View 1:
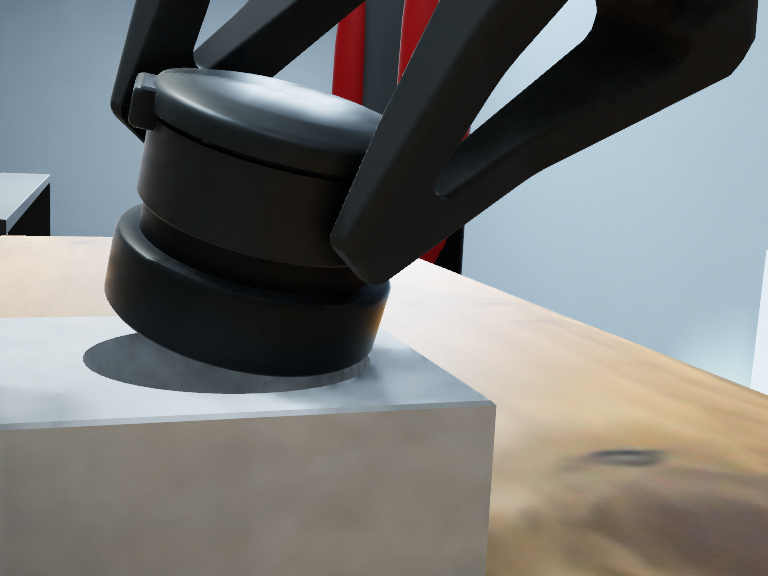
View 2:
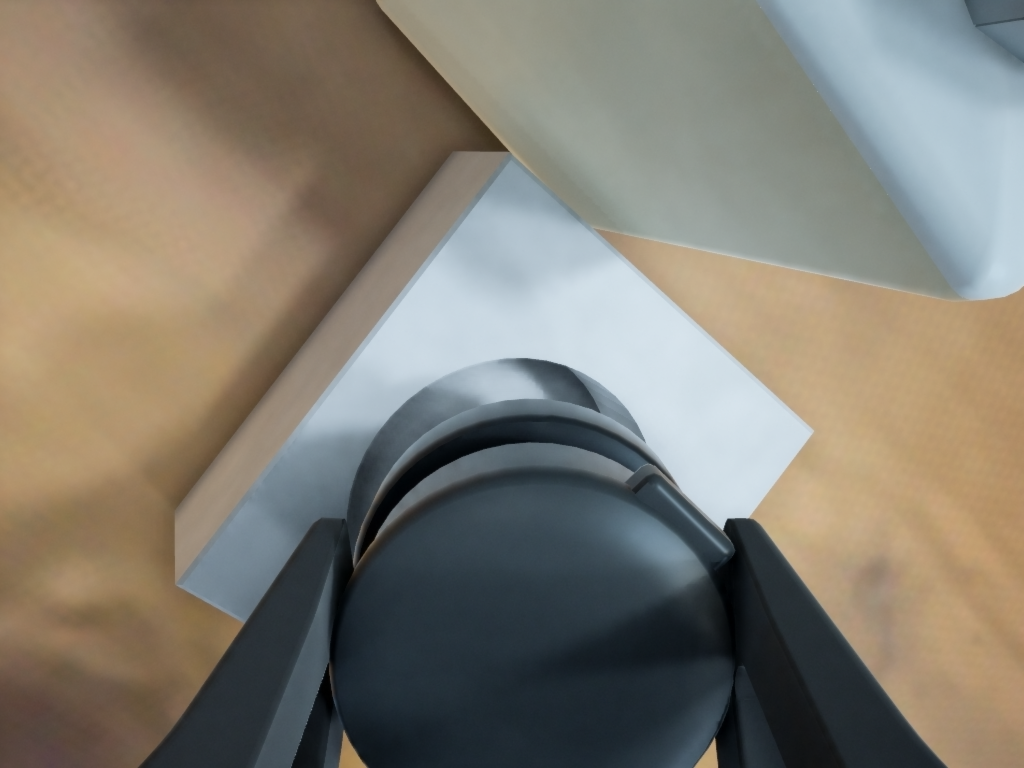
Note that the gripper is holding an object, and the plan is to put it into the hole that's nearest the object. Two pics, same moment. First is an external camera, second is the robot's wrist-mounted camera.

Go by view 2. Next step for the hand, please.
Tilt the object's back end 16° to the right and 3° toward the bottom of the picture, pivoting on its leading end. Move the object 0.6 mm to the left and 3.5 mm toward the top of the picture. Then slide it straight in.
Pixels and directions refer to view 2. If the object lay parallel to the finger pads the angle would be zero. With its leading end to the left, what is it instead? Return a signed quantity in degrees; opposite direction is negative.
+2
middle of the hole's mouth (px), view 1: (229, 355)
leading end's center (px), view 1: (242, 312)
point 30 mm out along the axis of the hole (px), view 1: (233, 167)
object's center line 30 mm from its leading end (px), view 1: (282, 136)
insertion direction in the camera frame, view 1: [-0.05, 0.99, 0.16]
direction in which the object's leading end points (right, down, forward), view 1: [-0.26, 0.91, 0.34]
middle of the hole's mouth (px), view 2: (508, 512)
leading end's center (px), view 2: (528, 552)
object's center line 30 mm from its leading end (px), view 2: (545, 655)
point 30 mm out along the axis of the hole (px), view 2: (594, 605)
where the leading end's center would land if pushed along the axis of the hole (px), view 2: (512, 534)
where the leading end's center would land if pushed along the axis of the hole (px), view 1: (241, 350)
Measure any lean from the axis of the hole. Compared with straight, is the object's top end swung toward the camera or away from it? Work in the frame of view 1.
The top end is swung toward the camera.
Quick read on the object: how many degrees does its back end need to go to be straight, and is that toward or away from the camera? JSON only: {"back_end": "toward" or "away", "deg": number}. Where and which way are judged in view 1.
{"back_end": "away", "deg": 13}
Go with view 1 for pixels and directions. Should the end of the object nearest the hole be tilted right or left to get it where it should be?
right
